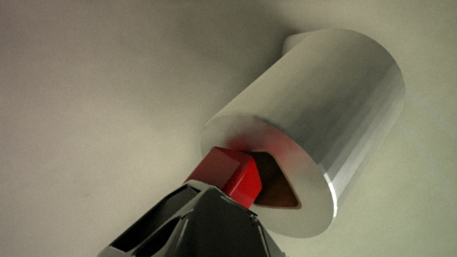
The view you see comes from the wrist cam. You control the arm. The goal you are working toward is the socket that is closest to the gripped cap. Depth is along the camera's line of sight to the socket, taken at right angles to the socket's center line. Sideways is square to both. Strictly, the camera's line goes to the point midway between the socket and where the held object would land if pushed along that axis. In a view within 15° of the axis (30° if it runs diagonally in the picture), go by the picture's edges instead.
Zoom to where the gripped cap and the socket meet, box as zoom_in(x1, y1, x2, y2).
zoom_in(130, 47, 340, 257)
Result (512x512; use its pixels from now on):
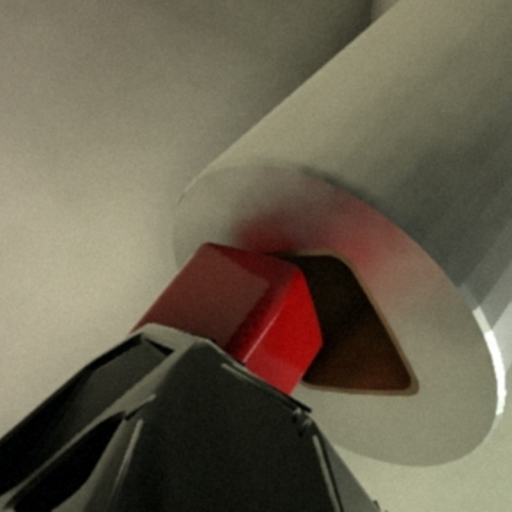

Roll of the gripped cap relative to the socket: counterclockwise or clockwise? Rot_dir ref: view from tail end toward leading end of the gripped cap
Clockwise

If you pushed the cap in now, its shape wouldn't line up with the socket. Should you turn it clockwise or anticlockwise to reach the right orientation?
Turn it anticlockwise.

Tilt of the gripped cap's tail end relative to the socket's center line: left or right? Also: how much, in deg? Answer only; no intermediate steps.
Right, 6 degrees

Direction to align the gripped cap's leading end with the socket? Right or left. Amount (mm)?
Right, 6 mm

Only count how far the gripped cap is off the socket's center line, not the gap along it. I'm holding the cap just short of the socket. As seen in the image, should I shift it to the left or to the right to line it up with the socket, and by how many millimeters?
To the right, 6 mm
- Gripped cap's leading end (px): (262, 293)
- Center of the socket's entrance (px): (319, 325)
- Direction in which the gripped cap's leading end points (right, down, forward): [0.52, -0.64, 0.57]
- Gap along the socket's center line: 1 mm
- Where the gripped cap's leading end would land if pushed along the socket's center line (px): (270, 285)
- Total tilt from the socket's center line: 7 degrees
